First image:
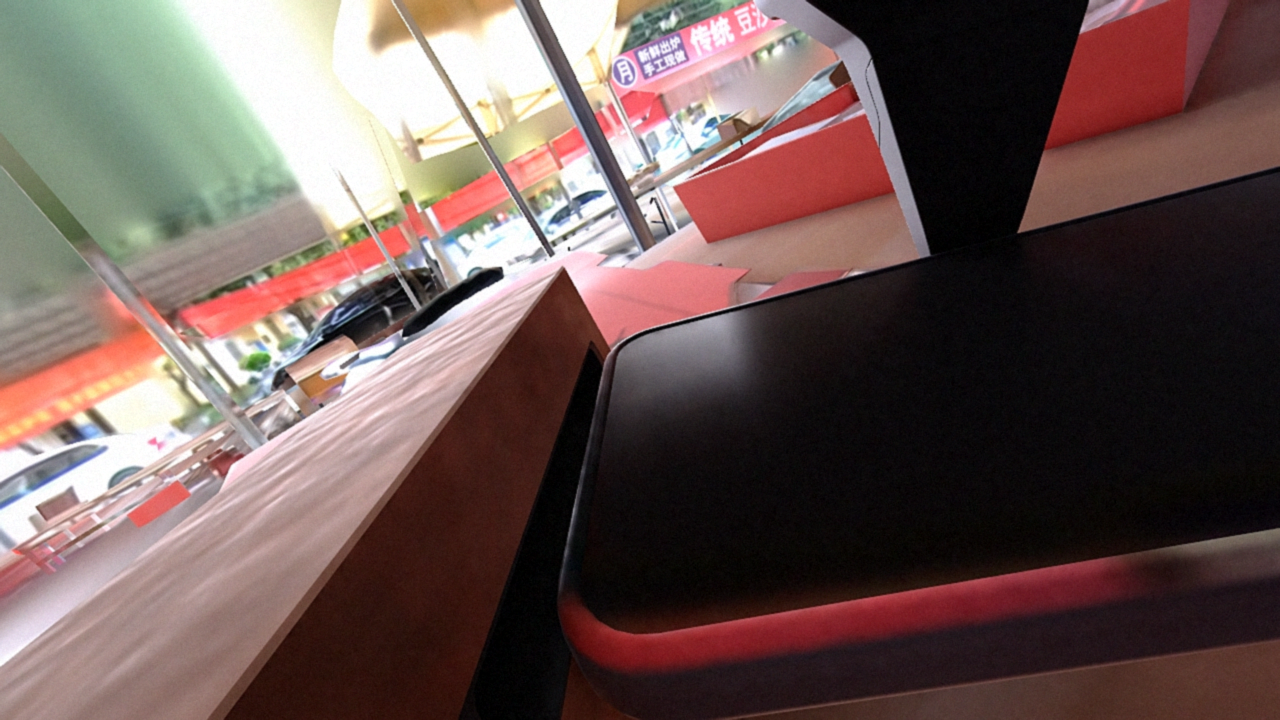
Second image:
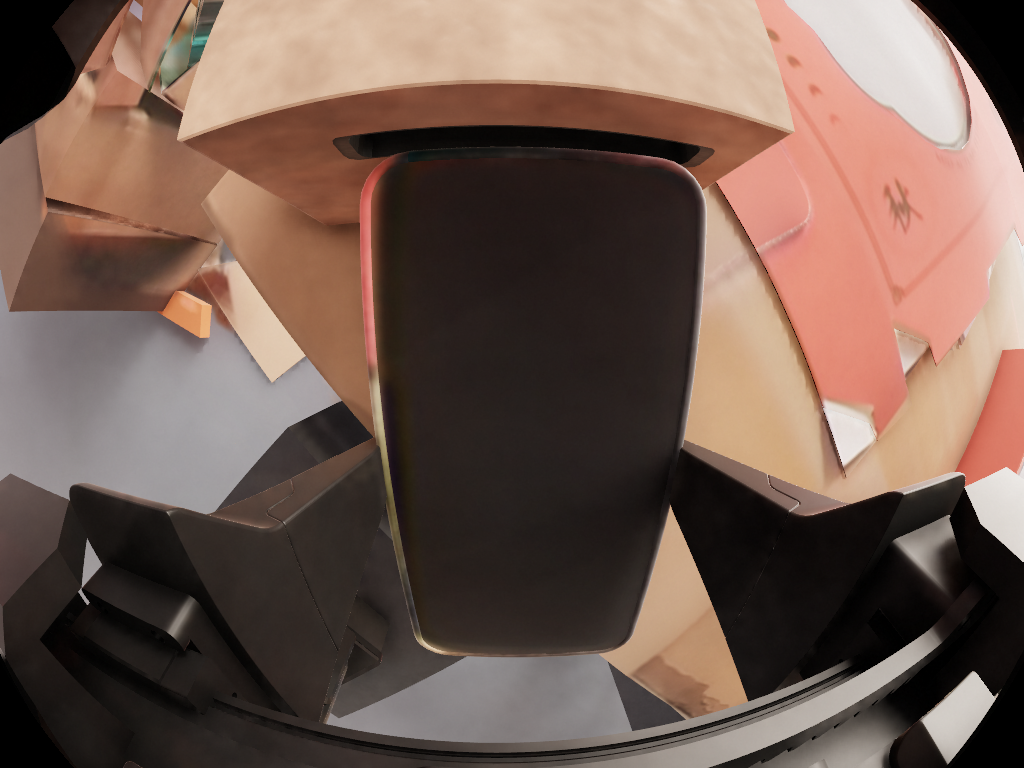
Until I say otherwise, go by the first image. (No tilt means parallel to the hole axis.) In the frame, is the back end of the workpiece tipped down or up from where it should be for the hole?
down

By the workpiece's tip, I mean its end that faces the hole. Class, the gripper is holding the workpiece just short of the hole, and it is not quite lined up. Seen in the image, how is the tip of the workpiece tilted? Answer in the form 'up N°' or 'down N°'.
up 9°

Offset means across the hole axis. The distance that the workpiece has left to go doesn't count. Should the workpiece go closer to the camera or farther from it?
Closer

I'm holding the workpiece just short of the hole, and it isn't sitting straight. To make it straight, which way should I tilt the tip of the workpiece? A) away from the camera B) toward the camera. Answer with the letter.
A

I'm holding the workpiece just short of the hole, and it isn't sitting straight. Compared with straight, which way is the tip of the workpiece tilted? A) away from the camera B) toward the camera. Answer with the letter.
B

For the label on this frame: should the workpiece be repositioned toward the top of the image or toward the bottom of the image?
Bottom
